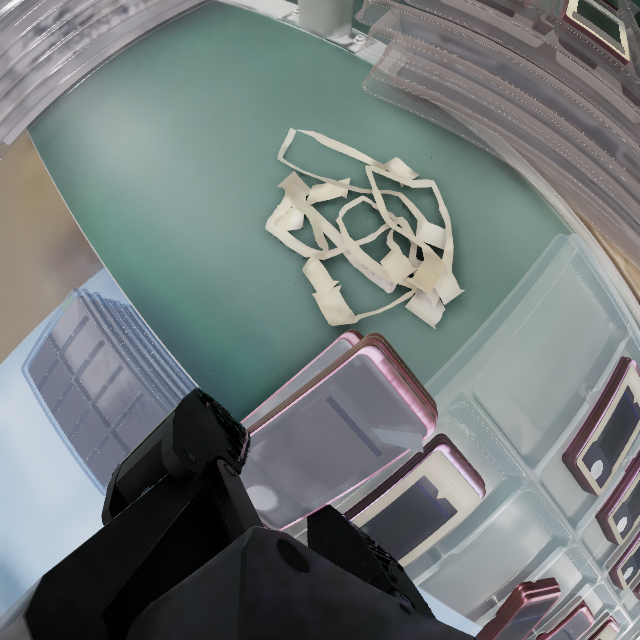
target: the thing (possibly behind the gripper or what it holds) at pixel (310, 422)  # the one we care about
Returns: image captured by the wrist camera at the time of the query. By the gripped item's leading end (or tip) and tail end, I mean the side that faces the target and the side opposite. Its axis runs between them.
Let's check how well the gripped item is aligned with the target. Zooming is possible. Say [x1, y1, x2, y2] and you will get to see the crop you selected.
[150, 220, 530, 600]
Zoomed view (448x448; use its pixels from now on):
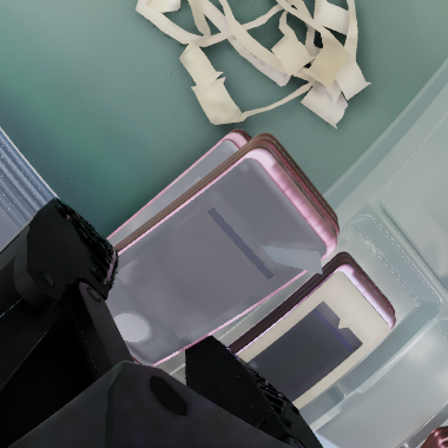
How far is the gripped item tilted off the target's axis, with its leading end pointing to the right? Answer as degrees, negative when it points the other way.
2
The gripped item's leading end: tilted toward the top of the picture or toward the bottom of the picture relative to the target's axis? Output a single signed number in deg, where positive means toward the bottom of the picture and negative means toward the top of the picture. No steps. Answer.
-15
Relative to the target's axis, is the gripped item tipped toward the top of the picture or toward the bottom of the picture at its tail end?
Down
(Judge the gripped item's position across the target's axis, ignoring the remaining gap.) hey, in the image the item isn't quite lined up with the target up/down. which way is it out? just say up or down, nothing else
down
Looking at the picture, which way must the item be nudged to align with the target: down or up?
Up
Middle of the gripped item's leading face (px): (203, 254)
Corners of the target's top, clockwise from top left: (76, 258), (236, 127), (306, 212), (145, 339)
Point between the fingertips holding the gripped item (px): (149, 295)
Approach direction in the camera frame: [0.01, 0.14, 0.99]
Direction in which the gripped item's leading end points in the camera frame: [0.05, -0.11, 0.99]
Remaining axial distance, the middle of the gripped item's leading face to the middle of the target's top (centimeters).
Unclear when looking along the axis: roughly 1.5 to 3.4 cm. A side view would help.
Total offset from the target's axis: 0.7 cm
